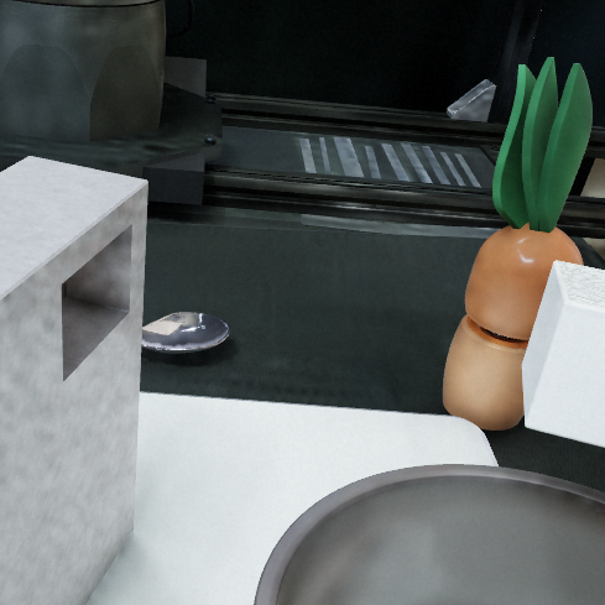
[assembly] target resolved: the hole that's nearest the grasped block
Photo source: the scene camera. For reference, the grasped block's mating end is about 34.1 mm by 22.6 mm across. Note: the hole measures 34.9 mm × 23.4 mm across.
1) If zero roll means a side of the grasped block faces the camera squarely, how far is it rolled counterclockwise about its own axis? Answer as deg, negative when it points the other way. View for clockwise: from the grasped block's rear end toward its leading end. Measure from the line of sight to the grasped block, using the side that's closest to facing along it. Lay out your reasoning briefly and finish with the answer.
Across its leading end, its midline runs from (522, 394) to (558, 277)
Square to the camera, that would run from (523, 398) to (557, 276)
So it's rolled about 15° counterclockwise
So: +15
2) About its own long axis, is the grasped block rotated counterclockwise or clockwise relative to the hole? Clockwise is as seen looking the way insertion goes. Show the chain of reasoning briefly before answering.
Across its leading end, its midline runs from (522, 394) to (558, 277)
Matched to the hole, that would run from (522, 389) to (559, 281)
So it's rolled about 11° clockwise
So: Clockwise
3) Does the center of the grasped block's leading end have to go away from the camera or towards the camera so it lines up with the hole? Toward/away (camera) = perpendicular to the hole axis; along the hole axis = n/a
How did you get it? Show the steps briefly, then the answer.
Leading end at (540, 337), hole at (99, 299)
Gap along the axis ≈ 90.3 mm
Pushed straight in, it lands at (88, 235)
Its miss has a component of 24.4 px towards the camera
Scale that way ≈ 1.84 px/mm
Offset = 24.4 / 1.84 = 13.3 mm
So: Away
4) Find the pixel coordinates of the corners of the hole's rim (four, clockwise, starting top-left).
(61, 284), (132, 223), (129, 312), (63, 382)
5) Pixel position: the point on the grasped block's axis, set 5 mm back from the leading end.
(568, 344)
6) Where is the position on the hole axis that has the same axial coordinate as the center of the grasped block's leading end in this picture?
(514, 402)
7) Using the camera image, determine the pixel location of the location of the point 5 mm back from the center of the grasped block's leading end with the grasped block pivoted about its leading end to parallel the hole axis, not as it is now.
(568, 344)
